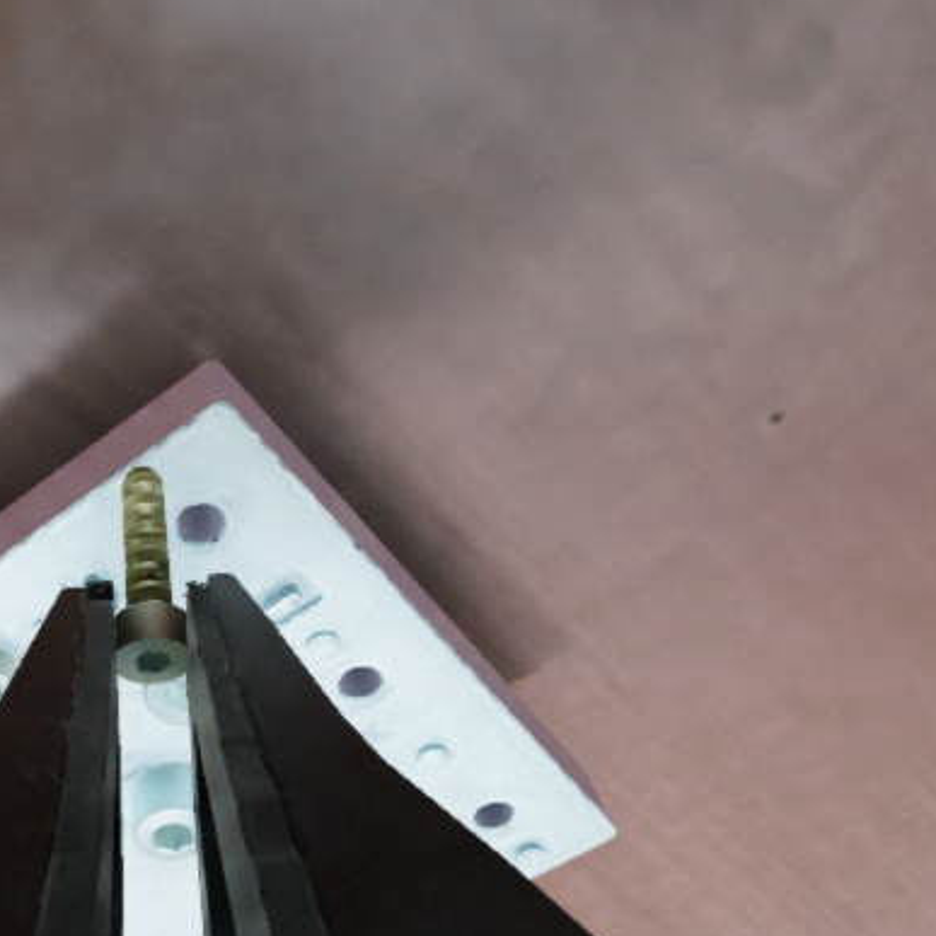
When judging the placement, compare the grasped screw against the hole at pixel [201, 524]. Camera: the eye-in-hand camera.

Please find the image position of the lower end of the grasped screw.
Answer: (141, 476)
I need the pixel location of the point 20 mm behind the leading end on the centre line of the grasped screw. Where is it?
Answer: (150, 622)
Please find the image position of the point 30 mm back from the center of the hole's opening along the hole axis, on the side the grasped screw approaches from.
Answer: (225, 695)
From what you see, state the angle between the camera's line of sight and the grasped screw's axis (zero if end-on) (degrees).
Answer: 48°
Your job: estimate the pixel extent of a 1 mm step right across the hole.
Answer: 7.4
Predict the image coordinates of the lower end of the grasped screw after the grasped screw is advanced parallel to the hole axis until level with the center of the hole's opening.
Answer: (138, 426)
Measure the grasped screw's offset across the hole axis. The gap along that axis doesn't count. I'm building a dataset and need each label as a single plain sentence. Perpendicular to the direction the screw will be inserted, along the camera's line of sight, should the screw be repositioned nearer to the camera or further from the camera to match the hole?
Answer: It should be repositioned further from the camera.
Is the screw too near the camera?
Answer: Yes
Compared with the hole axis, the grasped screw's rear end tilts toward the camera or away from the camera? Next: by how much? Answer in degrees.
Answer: away, 13°
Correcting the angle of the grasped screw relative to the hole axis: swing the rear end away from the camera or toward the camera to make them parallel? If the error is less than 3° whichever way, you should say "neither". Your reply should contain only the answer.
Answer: toward
